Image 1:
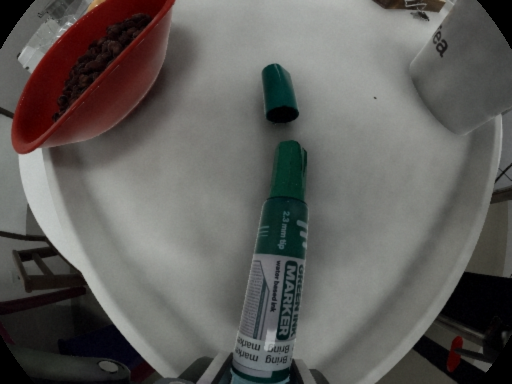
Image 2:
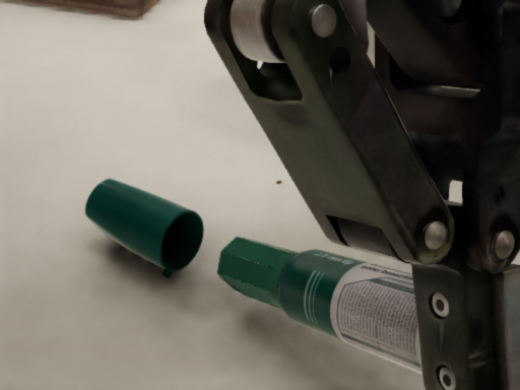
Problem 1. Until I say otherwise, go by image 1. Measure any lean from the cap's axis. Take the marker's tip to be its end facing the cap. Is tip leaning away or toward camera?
away
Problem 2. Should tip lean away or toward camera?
toward
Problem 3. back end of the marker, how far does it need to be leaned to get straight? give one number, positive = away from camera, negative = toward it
+16°
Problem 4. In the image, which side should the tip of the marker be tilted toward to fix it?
Left
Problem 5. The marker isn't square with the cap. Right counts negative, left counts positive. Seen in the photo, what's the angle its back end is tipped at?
10°
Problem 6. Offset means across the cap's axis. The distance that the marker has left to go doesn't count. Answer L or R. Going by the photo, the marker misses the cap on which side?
R
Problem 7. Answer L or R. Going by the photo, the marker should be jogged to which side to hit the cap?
L
